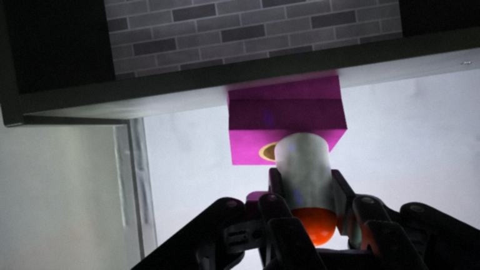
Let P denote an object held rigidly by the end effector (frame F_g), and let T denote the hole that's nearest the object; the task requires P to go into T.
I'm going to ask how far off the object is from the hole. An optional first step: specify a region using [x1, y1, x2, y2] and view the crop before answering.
[170, 30, 410, 270]
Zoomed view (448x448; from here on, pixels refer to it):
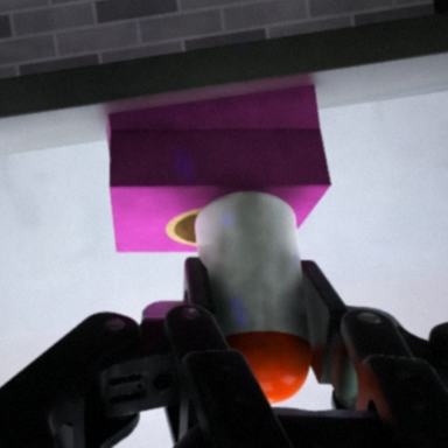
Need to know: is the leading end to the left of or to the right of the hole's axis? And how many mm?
9 mm right
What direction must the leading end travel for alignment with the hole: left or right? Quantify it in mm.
9 mm left
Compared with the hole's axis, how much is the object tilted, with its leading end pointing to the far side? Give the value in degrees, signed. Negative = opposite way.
+11
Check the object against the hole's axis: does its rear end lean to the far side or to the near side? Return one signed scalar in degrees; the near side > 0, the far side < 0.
+11
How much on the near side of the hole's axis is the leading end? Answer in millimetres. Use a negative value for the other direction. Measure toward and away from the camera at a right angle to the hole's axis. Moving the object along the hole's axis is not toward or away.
+24
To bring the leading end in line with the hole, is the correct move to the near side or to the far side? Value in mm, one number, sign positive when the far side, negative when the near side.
+24
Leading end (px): (243, 217)
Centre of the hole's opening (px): (220, 228)
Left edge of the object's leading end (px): (196, 221)
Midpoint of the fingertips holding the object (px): (245, 285)
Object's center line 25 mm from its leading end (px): (250, 283)
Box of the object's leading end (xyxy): [196, 188, 292, 242]
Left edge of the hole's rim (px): (174, 231)
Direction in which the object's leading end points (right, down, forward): [0.04, -0.80, 0.60]
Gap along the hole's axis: 7 mm
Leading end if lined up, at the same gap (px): (221, 243)
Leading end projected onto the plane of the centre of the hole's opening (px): (241, 199)
